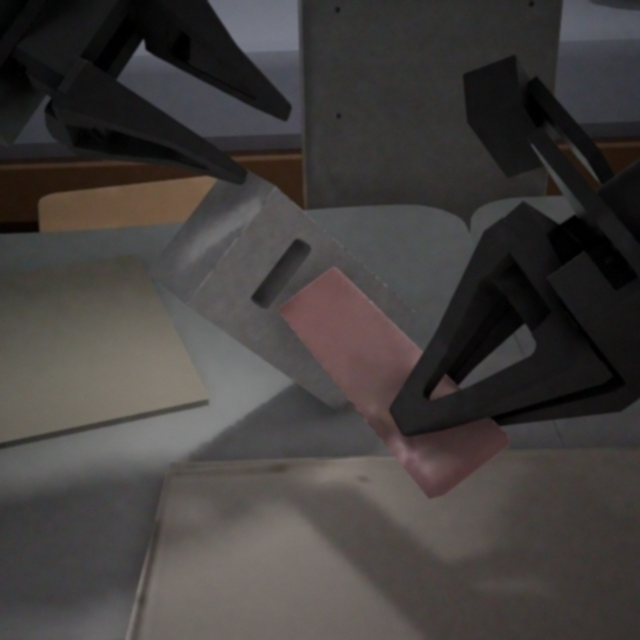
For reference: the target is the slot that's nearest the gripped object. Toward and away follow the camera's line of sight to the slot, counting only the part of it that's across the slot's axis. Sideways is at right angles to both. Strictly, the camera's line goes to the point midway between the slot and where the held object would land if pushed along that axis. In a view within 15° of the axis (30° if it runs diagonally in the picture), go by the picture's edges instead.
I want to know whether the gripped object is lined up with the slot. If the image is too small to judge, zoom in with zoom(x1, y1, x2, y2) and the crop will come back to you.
zoom(270, 230, 510, 470)
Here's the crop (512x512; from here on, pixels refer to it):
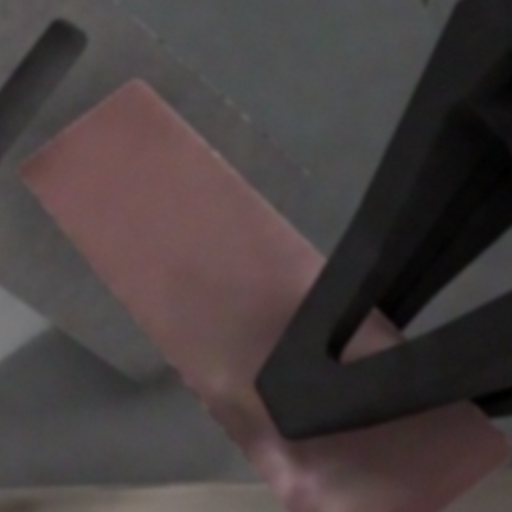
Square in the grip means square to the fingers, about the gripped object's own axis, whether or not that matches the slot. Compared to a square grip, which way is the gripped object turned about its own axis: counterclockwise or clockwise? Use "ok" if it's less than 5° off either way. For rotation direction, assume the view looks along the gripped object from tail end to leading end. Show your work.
Across its leading end, its midline runs from (17, 172) to (136, 79)
Square in the fingers, that would run from (24, 180) to (130, 71)
So it's rolled about 12° clockwise
=> clockwise
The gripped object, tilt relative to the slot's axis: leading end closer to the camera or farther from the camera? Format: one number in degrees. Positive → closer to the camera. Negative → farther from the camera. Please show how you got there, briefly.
If it were straight, the gripped object would be seen about 41° from end-on
It's seen about 48° from end-on
Its tail end leans 48 - 41 = 7° farther from the camera, so its leading end points closer to the camera
=> +7
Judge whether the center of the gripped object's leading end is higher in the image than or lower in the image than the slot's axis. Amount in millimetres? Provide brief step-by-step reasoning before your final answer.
Leading end at (77, 126), slot at (24, 93)
Gap along the axis ≈ 20.0 mm
Pushed straight in, it lands at (23, 89)
Its miss has a component of 2.8 px up in the image
Scale that way ≈ 4.96 px/mm
Offset = 2.8 / 4.96 = 0.6 mm
=> higher, 0.6 mm
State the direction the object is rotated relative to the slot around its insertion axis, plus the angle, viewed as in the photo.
clockwise, 13°
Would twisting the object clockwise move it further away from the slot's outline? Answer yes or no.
Yes
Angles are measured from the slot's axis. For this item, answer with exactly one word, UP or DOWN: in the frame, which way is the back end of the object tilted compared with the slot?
DOWN
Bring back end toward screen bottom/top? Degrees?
Toward screen top, 10°
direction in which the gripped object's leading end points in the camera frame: [-0.51, -0.57, 0.65]
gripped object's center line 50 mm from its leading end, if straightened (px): (228, 229)
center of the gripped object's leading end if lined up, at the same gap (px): (78, 130)
